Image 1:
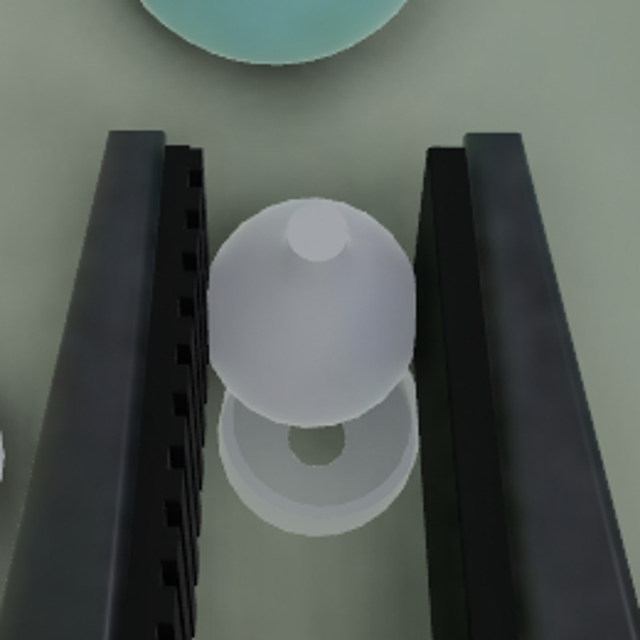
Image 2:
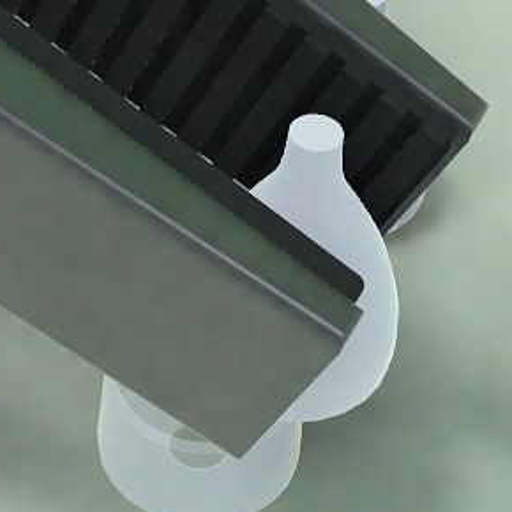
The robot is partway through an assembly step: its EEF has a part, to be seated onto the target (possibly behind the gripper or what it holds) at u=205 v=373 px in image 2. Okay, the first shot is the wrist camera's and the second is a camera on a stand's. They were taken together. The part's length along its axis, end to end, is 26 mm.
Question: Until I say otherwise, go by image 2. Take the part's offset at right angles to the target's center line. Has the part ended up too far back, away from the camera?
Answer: No
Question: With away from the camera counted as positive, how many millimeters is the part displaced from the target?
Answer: -1.2 mm
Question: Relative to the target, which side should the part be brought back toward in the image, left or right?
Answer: Left
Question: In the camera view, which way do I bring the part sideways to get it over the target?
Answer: To the left
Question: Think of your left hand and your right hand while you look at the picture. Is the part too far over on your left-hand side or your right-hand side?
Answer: It's too far over on the right-hand side.
